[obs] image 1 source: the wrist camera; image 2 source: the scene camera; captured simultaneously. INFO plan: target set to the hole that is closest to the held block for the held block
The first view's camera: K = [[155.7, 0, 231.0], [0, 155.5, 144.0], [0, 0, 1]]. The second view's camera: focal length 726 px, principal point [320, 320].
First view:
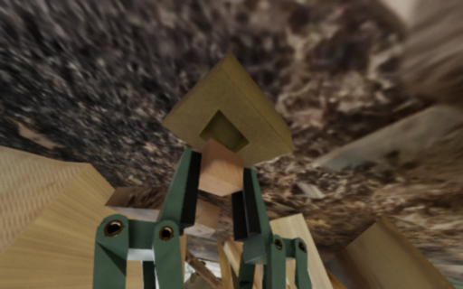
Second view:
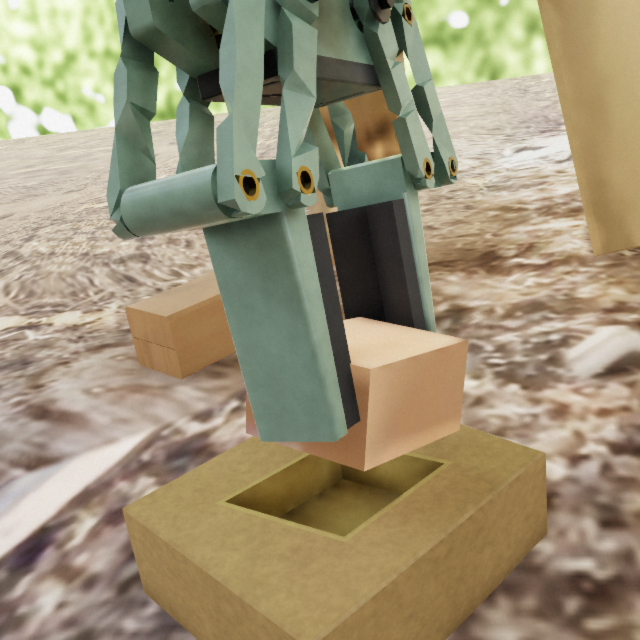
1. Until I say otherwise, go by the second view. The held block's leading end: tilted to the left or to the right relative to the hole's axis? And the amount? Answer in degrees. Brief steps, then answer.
Leading end at [354, 431]
20 mm back along its center line: [358, 361]
If it were straight, that would be at [346, 364]
The difference has a component of 13.0 px to the right
At about 3.85 px/mm, that's 13.0 / 3.85 = 3.4 mm
Its back end leans asin(3.4 / 20) = 10° that way, so its leading end points to the left
=> left, 10°
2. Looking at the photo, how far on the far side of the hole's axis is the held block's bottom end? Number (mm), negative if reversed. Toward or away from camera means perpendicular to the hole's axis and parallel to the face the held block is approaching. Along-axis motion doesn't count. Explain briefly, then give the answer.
The second view: leading end at [354, 431], hole at [335, 482]
The first view: leading end at [219, 157], hole at [224, 138]
Let g be the gap along the axis, d the offset away from the second view's camera, and s the offset to the right in the second view
s ≈ 7.0 mm
In the second view it looks 12.4 mm out along the axis: 0.83 g + 0.55 d - 0.01 s = 12.4
In the first view it looks 0.3 mm across the axis (right is positive): 0.97 d + 0.25 s = 0.3
Solving: g = 16.0 mm, d = -1.5 mm
=> -1.5
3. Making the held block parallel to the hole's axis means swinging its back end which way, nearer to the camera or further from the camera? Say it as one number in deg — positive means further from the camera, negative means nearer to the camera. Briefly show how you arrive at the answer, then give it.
If it were straight, the held block would be seen about 60° from end-on
It's seen about 65° from end-on
Its back end leans 65 - 60 = 5° further from the camera, so its leading end points nearer to the camera
=> -5
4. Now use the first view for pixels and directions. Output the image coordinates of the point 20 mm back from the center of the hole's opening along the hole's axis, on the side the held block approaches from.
[219, 155]
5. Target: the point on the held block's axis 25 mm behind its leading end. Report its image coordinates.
[215, 185]
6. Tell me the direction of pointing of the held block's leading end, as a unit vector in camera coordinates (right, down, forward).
[0.09, -0.84, 0.53]
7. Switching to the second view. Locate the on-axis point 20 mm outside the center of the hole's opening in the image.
[326, 419]
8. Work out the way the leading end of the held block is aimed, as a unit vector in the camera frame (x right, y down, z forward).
[-0.04, 0.96, 0.27]
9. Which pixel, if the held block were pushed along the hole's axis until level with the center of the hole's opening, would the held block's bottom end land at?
[361, 482]
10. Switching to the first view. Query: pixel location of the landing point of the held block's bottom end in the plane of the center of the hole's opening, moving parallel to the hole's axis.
[223, 143]
